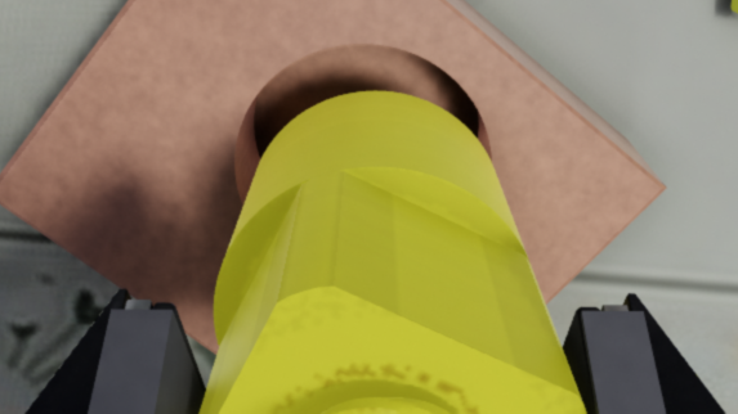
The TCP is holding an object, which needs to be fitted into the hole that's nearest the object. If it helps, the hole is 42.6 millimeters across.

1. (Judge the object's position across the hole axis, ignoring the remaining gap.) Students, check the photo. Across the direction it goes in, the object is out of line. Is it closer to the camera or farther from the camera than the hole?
Farther
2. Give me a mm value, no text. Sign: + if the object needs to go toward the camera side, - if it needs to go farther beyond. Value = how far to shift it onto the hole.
6
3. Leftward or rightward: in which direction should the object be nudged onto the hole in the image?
Leftward
